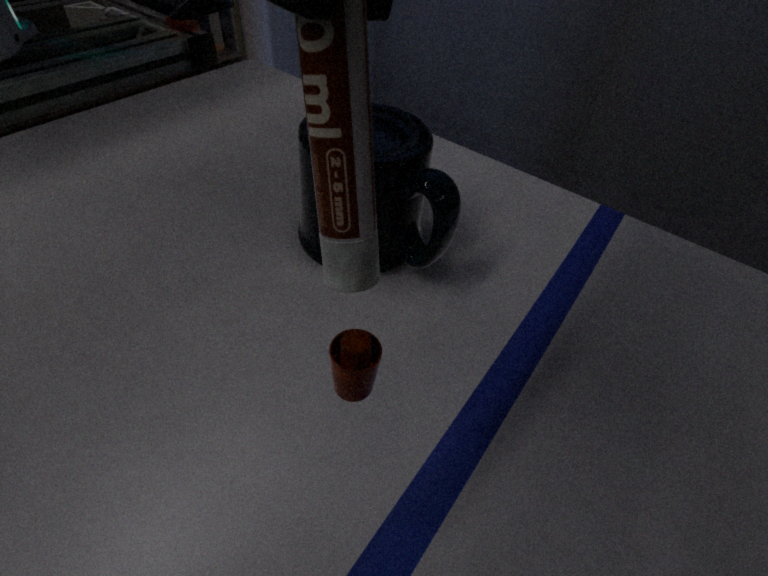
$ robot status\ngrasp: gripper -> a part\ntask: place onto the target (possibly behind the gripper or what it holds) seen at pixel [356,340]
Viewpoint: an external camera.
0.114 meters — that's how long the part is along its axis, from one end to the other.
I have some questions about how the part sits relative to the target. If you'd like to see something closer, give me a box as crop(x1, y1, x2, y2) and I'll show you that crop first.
crop(230, 120, 460, 350)
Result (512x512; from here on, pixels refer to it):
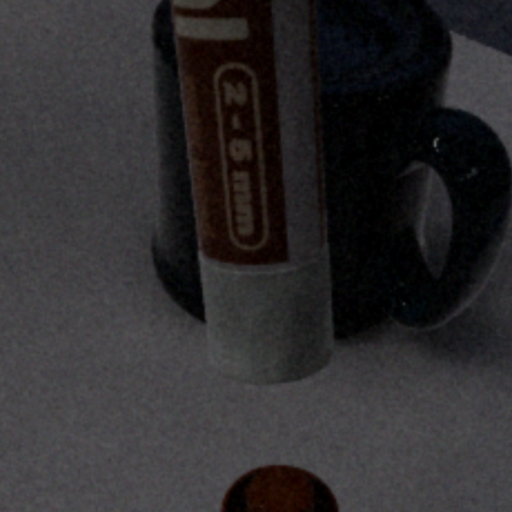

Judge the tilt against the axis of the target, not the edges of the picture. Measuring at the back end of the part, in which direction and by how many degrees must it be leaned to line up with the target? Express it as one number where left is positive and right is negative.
-6.7°

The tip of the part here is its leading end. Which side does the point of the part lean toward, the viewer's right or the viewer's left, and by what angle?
The viewer's right, 6.7°

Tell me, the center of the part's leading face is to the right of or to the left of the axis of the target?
left

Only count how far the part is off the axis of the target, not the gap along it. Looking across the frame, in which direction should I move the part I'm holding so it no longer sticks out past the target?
To the right.

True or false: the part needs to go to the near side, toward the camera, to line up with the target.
True

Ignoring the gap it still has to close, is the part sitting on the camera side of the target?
No

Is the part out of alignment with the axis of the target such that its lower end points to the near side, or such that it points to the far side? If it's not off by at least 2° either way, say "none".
near side

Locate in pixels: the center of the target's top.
(281, 490)

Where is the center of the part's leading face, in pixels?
(272, 356)

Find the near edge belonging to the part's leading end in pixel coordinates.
(267, 385)

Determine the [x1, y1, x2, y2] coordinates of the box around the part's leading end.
[210, 329, 333, 385]

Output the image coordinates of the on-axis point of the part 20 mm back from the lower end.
(261, 222)

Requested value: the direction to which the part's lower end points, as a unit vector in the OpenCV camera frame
[0.04, 0.88, 0.47]

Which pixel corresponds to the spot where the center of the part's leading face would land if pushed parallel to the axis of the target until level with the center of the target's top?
(268, 440)

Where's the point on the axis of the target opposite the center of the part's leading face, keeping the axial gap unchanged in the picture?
(287, 406)
